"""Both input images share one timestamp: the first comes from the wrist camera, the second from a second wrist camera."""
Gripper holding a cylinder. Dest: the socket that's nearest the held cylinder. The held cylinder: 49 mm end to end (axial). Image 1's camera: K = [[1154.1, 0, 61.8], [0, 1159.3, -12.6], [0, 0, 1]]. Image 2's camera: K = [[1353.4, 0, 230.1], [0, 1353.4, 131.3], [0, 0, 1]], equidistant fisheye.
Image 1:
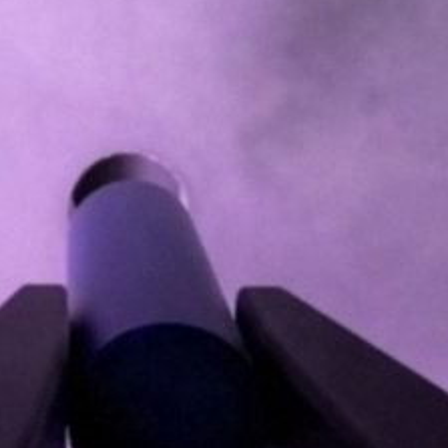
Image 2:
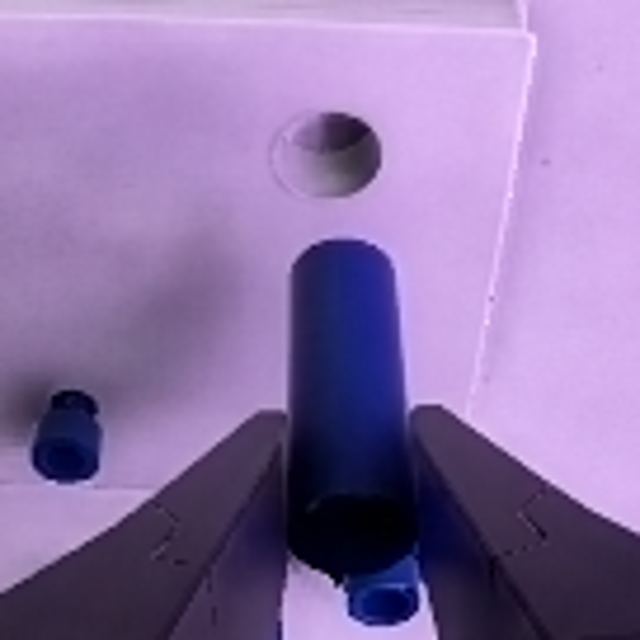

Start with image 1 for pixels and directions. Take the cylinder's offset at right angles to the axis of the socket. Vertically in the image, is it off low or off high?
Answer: High

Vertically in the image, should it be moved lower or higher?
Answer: Lower

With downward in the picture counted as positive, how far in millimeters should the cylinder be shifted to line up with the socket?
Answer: +3.0 mm
